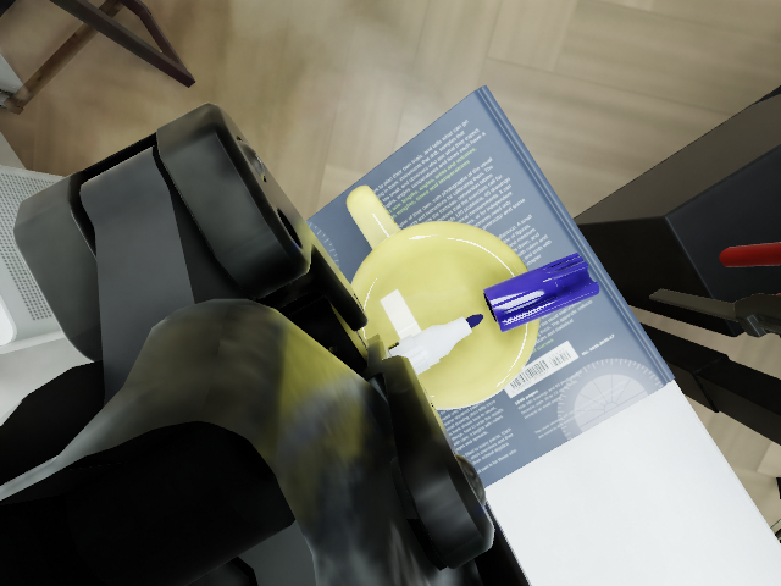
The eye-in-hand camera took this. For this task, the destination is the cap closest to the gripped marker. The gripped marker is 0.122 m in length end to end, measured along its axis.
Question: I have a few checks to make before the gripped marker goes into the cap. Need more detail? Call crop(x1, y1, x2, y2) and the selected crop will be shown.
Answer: crop(410, 260, 540, 390)
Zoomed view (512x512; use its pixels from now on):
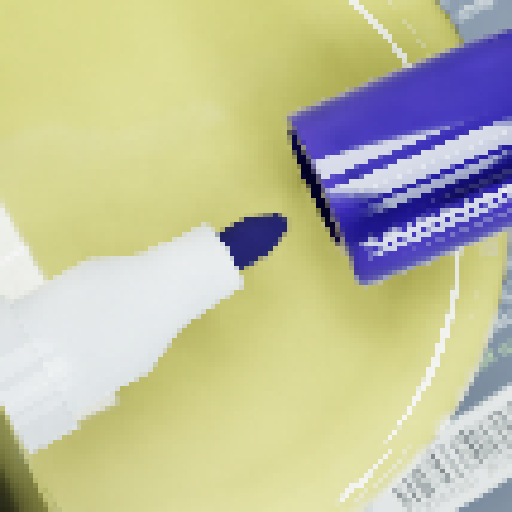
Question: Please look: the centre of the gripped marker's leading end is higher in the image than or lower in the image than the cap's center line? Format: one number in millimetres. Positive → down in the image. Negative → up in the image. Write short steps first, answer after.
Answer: Leading end at (287,218), cap at (313,186)
Gap along the axis ≈ 4.0 mm
Pushed straight in, it lands at (325,203)
Its miss has a component of 20.0 px down in the image
Scale that way ≈ 10.04 px/mm
Offset = 20.0 / 10.04 = 2.0 mm
=> 2.0
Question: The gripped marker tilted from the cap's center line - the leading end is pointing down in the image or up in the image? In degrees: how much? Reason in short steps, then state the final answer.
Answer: Leading end at (287,218)
30 mm back along its center line: (26,366)
If it were straight, that would be at (12,327)
The difference has a component of 40.0 px down in the image
At about 10.05 px/mm, that's 40.0 / 10.05 = 4.0 mm
Its rear end leans asin(4.0 / 30) = 8° that way, so its leading end points up in the image
=> up, 8 degrees
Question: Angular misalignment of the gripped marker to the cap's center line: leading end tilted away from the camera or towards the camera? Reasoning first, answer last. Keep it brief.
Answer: If it were straight, the gripped marker would be seen about 86° from end-on
It's seen about 77° from end-on
Its rear end leans 86 - 77 = 9° towards the camera, so its leading end points away from the camera
=> away
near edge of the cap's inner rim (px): (319,183)
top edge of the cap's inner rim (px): (287,127)
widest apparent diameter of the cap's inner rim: 130 px
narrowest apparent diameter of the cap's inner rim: 12 px
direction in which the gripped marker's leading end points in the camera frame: [0.87, -0.49, 0.02]
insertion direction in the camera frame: [0.91, -0.39, -0.16]
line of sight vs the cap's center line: 85 degrees
